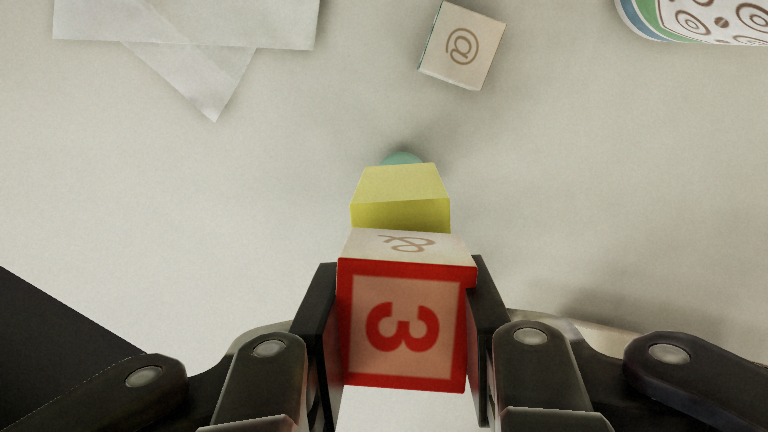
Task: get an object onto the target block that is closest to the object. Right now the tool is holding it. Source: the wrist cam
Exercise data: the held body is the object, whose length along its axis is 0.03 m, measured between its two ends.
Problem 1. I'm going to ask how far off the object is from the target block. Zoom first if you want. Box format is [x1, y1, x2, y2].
[310, 140, 560, 390]
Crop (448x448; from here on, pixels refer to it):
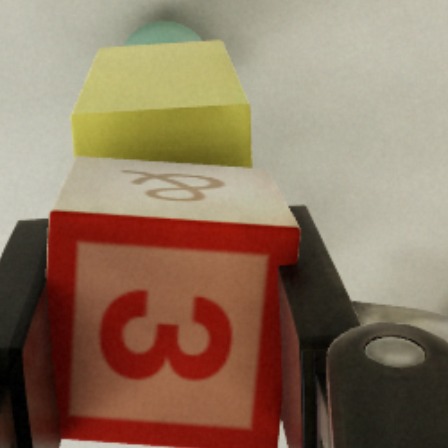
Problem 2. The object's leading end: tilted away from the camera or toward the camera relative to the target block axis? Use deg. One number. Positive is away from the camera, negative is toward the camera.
5.0
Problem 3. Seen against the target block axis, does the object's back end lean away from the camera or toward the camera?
toward
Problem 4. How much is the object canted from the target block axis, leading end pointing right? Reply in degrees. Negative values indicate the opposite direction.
-0.2
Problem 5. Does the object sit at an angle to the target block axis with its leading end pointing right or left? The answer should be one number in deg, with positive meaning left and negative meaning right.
0.2
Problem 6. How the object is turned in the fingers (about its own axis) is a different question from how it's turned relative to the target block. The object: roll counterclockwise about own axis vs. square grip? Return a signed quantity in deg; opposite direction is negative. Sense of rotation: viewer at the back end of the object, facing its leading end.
-7.7
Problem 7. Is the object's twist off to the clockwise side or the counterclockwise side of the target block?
clockwise
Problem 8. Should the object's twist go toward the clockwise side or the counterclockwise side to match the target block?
counterclockwise
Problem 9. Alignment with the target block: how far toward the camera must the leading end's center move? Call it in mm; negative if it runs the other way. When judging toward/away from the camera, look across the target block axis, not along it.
7.8
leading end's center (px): (164, 254)
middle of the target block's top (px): (164, 194)
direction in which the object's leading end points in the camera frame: [0.03, -0.19, 0.98]
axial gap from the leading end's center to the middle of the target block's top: 6.1 mm
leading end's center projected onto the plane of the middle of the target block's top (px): (164, 238)
